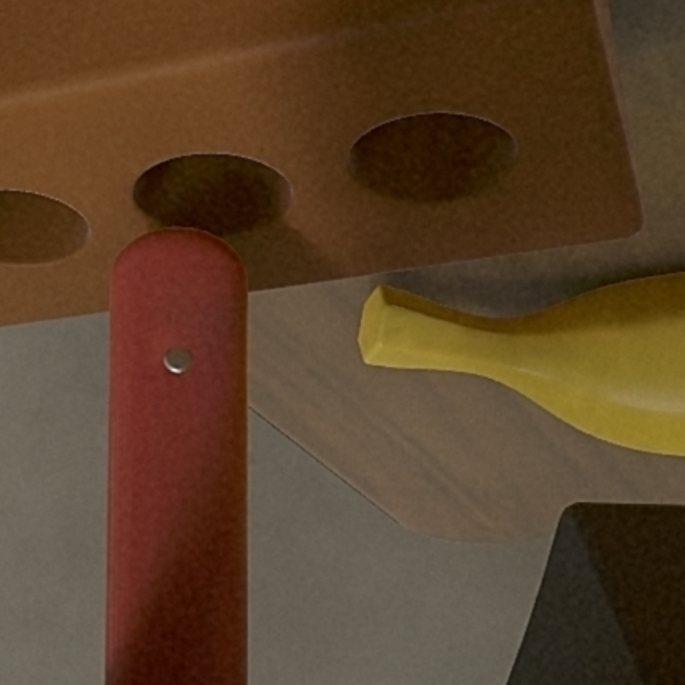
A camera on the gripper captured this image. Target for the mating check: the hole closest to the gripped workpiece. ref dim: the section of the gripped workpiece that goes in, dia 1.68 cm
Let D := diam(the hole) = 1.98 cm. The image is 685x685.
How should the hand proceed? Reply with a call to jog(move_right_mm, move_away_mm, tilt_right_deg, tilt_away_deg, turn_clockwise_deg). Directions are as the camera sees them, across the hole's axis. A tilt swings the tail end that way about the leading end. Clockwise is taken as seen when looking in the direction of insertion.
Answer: jog(4.1, -0.1, -1, -4, 0)
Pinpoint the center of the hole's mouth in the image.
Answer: (212, 196)
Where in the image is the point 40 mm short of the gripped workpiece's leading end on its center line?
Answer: (176, 568)
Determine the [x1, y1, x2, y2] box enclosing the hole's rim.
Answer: [134, 154, 292, 235]
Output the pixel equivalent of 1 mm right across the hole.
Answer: 7.9
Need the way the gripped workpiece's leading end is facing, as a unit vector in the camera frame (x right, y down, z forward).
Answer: [0.02, -0.86, 0.52]
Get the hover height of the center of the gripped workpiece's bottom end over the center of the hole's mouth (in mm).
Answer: 6 mm
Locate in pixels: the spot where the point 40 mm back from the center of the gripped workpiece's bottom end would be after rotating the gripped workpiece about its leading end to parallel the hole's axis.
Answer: (171, 562)
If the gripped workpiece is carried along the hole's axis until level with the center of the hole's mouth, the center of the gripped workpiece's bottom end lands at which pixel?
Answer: (180, 196)
